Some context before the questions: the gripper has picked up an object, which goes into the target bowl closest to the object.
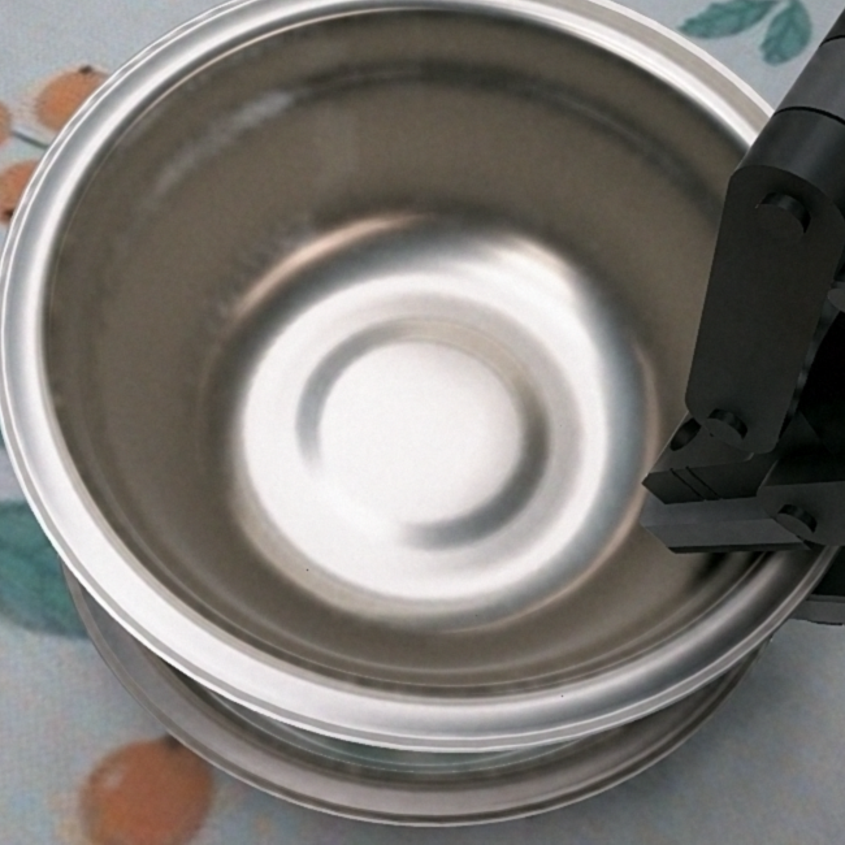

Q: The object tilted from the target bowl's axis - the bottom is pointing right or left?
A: Left

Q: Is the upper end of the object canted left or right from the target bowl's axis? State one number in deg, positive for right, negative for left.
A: 3

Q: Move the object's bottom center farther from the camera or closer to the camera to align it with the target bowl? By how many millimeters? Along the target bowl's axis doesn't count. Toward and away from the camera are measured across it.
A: 0.1 mm farther

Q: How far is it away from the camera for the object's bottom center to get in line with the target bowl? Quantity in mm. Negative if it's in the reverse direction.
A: 0.1

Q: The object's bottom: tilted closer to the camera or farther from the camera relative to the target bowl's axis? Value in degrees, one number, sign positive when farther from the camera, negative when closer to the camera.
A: 6

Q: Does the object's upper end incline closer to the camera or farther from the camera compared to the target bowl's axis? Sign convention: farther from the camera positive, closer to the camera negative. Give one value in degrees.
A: -6

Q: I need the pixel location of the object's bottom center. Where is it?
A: (423, 430)

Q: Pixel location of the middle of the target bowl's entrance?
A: (427, 453)

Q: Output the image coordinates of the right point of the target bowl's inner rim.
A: (764, 472)

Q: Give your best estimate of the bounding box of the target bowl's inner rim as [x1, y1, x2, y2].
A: [94, 193, 761, 781]

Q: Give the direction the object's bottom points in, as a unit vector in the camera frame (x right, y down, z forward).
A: [-0.05, 0.47, 0.88]

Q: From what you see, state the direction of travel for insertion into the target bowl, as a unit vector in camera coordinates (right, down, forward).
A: [0.00, 0.56, 0.83]

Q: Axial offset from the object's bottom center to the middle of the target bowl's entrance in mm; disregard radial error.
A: 8.0 mm

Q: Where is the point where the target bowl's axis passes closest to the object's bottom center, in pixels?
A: (428, 430)

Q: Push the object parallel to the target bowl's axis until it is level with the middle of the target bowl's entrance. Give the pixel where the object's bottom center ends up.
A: (421, 454)
